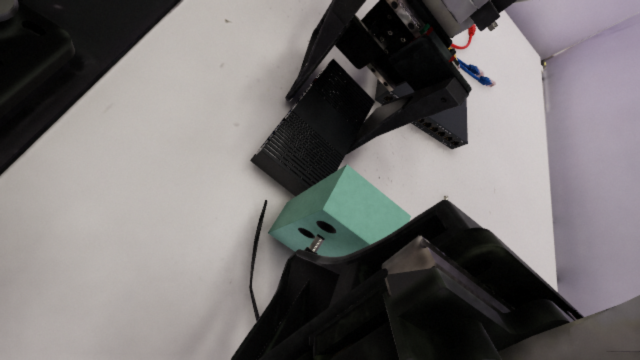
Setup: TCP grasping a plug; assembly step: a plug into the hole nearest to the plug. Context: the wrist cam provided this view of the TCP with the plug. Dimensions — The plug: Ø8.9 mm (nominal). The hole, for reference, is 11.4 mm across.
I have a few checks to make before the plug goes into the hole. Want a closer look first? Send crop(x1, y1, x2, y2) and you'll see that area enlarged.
crop(290, 180, 390, 280)
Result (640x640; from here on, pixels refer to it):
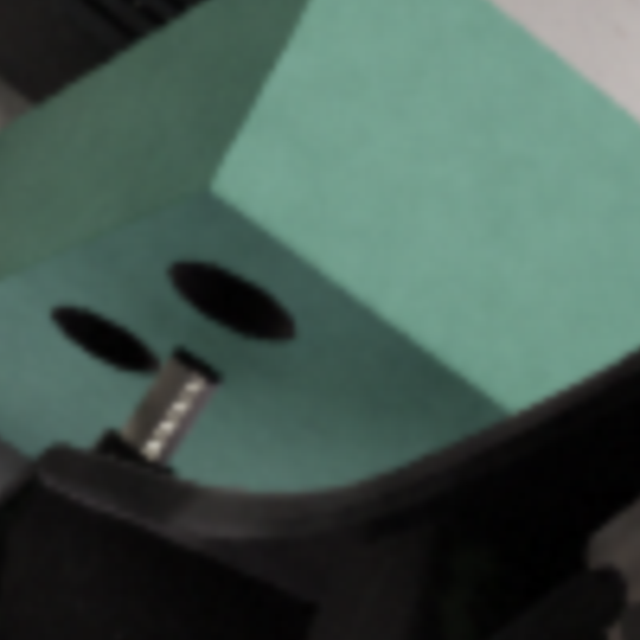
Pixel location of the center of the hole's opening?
(232, 302)
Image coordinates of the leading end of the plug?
(200, 361)
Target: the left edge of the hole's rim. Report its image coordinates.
(177, 273)
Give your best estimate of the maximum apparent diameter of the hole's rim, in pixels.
123 px
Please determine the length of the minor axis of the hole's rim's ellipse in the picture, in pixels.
46 px
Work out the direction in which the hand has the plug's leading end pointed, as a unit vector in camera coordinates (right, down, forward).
[0.55, -0.82, 0.12]
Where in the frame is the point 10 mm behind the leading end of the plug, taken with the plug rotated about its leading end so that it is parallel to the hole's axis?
(154, 451)
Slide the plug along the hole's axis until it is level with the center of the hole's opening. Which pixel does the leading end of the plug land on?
(214, 333)
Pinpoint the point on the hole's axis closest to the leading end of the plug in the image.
(217, 330)
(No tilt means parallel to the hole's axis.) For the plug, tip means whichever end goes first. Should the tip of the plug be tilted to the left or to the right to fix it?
The tip should be tilted to the left.
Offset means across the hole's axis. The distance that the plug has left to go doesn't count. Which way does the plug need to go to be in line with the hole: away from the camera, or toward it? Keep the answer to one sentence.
It needs to go toward the camera.
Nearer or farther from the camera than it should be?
farther
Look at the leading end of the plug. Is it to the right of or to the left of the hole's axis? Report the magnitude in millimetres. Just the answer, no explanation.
Left, 0.1 mm
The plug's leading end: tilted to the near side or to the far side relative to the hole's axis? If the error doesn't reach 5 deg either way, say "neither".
Near side
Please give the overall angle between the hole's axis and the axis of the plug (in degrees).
23 deg
